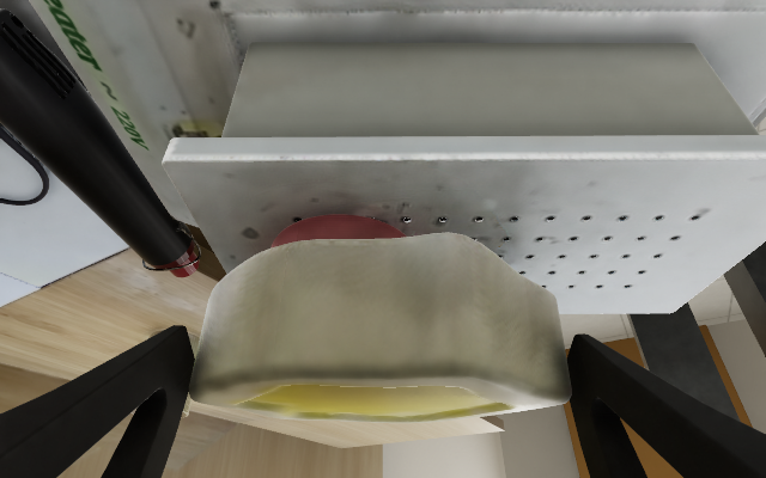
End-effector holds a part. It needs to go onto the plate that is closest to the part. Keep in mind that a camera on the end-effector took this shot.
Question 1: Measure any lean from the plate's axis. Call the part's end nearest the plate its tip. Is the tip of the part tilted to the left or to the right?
The tip is tilted to the right.
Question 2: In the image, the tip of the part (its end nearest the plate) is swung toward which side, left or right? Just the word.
right
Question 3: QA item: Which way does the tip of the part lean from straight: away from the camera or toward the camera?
The tip leans 6° toward the camera.
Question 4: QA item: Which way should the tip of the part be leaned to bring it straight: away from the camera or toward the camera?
The tip should be leaned 6° away from the camera.
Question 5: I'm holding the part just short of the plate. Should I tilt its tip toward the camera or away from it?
Away from the camera.
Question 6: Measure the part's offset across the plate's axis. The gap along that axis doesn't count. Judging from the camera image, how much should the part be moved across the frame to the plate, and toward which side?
31.3 mm toward the right
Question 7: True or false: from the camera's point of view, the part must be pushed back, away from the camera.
True
